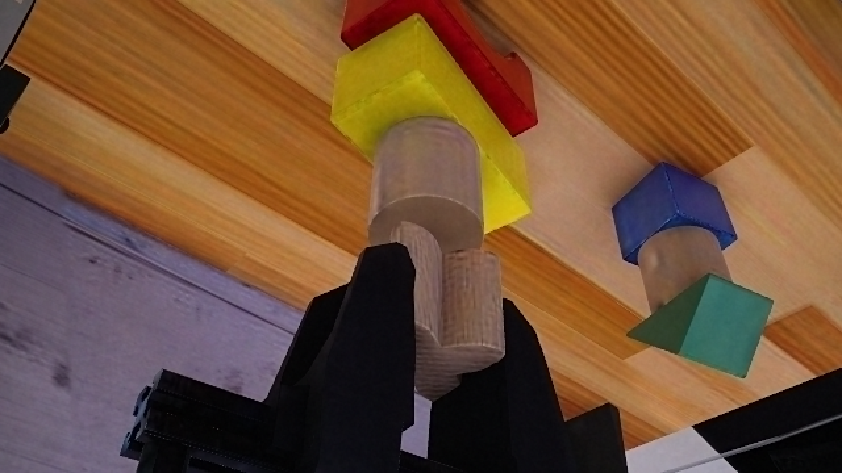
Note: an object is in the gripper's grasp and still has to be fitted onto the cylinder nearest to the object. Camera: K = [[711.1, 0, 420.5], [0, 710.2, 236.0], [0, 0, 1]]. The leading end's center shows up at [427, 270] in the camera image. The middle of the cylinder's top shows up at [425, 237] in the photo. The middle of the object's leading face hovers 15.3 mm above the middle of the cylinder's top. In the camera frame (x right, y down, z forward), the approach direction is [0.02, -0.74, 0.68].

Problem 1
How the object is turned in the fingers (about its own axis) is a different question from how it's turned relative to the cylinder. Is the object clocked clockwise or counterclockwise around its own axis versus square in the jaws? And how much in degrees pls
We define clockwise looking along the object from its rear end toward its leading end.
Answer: counterclockwise, 11 degrees

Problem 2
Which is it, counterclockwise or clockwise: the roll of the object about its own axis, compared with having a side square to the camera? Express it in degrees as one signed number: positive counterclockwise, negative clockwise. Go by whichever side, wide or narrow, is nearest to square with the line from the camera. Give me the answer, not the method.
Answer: -24

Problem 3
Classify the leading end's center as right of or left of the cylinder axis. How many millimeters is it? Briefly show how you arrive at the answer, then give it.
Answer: Leading end at [427, 270], cylinder at [425, 237]
Gap along the axis ≈ 15.3 mm
Pushed straight on, it lands at [428, 221]
Its miss has a component of 2.2 px right
Scale that way ≈ 4.15 px/mm
Offset = 2.2 / 4.15 = 0.5 mm
Answer: right, 0.5 mm

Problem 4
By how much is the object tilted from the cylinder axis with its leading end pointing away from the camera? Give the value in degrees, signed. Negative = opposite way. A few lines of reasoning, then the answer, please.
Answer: Leading end at [427, 270]
20 mm back along its center line: [425, 346]
If it were straight, that would be at [426, 345]
The difference has a component of 0.6 px away from the camera
At about 2.75 px/mm, that's 0.6 / 2.75 = 0.2 mm
Its rear end leans asin(0.2 / 20) = 1° that way, so its leading end points towards the camera
Answer: -1

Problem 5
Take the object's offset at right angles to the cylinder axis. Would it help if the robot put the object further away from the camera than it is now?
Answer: Yes

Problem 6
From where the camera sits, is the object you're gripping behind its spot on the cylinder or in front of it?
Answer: In front
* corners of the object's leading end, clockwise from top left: [399, 217], [505, 254], [451, 315], [354, 286]
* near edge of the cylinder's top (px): [426, 194]
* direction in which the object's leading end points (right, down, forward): [0.03, -0.74, 0.67]
